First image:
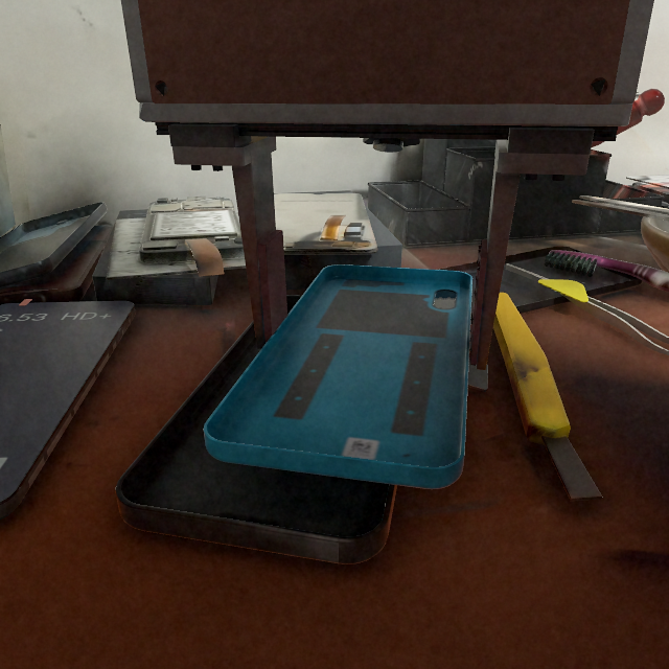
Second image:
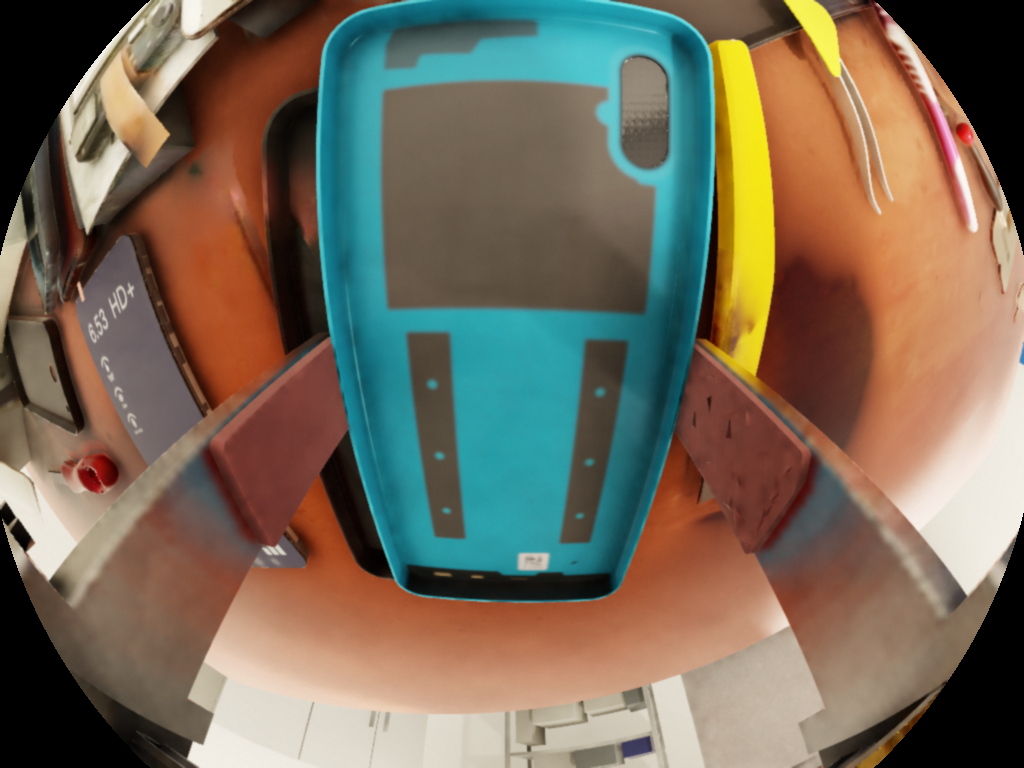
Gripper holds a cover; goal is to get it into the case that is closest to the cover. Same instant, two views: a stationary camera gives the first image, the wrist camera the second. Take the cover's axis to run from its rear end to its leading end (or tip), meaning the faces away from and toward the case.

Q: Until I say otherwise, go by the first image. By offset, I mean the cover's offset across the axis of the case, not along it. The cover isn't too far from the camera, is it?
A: Yes, it is.
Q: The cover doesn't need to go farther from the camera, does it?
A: No, it doesn't.
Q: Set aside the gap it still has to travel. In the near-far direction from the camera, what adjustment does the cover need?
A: Move it nearer the camera.
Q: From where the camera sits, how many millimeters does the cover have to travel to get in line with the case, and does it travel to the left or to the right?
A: 24 mm, to the left
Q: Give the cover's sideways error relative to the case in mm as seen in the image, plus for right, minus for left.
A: +24 mm
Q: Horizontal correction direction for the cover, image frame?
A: left
